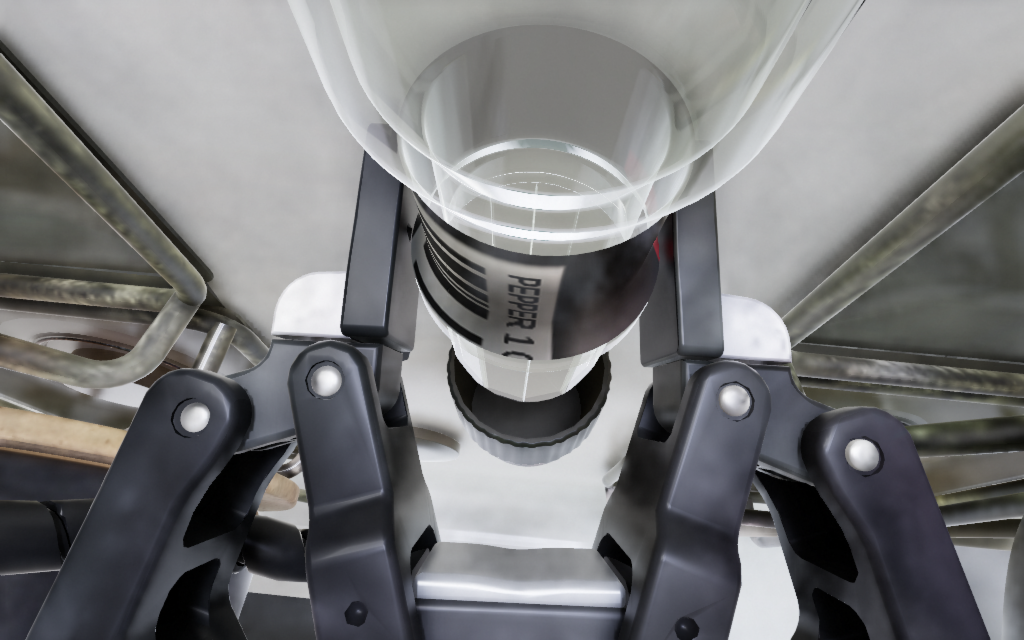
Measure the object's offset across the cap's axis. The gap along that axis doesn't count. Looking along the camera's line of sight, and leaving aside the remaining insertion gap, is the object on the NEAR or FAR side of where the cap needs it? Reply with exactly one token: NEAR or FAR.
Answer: FAR
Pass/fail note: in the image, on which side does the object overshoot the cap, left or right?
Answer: Left
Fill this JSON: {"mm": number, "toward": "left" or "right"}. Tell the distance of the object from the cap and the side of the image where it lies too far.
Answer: {"mm": 0.9, "toward": "left"}
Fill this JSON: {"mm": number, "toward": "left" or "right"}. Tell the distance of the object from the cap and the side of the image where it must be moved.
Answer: {"mm": 0.9, "toward": "right"}
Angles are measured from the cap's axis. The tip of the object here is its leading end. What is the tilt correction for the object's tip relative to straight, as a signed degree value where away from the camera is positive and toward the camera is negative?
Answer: -6°
